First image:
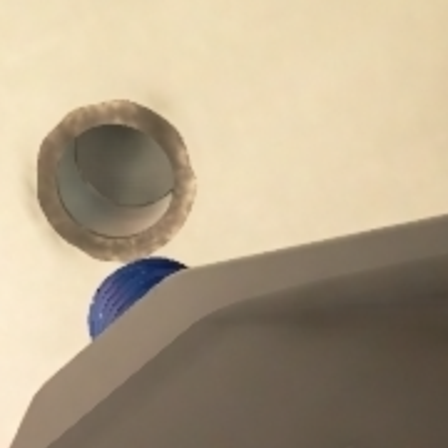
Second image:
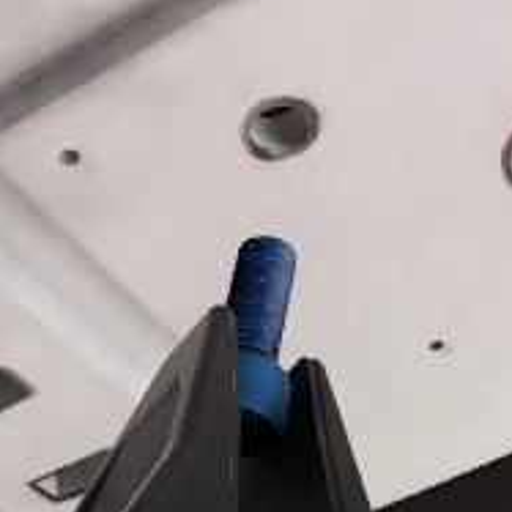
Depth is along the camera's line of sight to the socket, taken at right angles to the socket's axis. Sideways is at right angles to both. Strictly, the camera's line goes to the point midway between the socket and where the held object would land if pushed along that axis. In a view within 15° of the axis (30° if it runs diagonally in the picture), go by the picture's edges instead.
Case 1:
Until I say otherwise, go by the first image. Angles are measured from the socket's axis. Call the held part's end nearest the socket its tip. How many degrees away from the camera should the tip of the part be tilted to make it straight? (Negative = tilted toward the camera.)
-8.6°
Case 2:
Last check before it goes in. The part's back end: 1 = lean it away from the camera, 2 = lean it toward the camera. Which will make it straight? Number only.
1
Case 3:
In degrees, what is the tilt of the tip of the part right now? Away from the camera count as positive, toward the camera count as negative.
+8.6°
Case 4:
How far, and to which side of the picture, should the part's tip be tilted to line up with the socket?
16.6° to the right
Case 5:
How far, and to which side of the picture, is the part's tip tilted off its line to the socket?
16.6° to the left
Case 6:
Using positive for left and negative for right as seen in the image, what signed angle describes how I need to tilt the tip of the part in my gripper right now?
-16.6°
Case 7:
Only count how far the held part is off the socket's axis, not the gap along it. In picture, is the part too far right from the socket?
Yes
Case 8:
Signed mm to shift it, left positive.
5.9 mm
